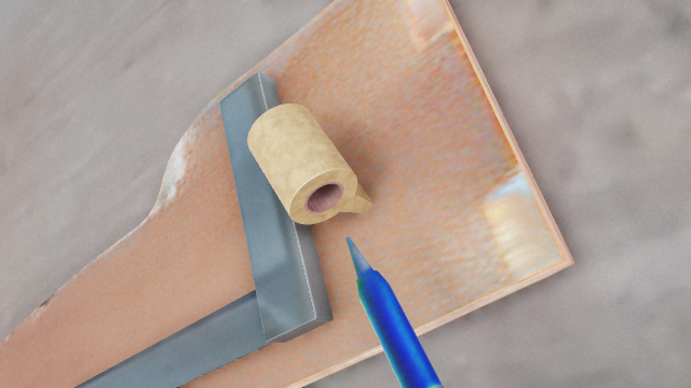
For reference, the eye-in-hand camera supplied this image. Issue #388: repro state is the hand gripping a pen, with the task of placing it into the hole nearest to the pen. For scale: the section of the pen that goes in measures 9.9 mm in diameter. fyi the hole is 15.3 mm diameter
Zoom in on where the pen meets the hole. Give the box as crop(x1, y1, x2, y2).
crop(230, 60, 450, 280)
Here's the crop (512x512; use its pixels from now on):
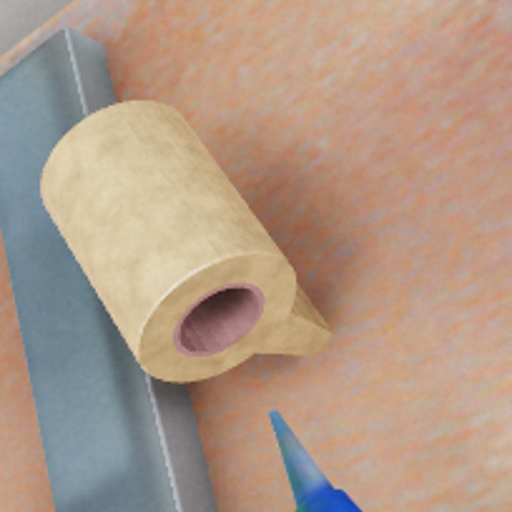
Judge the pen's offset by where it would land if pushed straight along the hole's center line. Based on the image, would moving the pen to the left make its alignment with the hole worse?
Yes
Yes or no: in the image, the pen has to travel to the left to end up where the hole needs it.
No
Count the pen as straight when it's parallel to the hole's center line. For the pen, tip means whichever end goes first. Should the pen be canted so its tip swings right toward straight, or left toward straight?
Left
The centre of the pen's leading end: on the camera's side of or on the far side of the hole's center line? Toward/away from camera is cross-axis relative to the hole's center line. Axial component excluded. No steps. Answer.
camera's side
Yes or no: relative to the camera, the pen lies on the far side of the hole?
No
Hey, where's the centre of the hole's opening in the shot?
x=219, y=320
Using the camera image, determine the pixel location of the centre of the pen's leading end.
x=273, y=413
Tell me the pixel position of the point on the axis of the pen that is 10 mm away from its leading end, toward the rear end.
x=298, y=463
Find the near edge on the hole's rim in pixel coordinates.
x=205, y=298
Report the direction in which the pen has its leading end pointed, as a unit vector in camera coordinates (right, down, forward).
[-0.37, -0.71, 0.60]
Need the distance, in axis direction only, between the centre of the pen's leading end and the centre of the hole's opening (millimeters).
26
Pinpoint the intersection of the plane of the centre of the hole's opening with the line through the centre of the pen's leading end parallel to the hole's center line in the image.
x=198, y=299
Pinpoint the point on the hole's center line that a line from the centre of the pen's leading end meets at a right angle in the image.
x=293, y=432
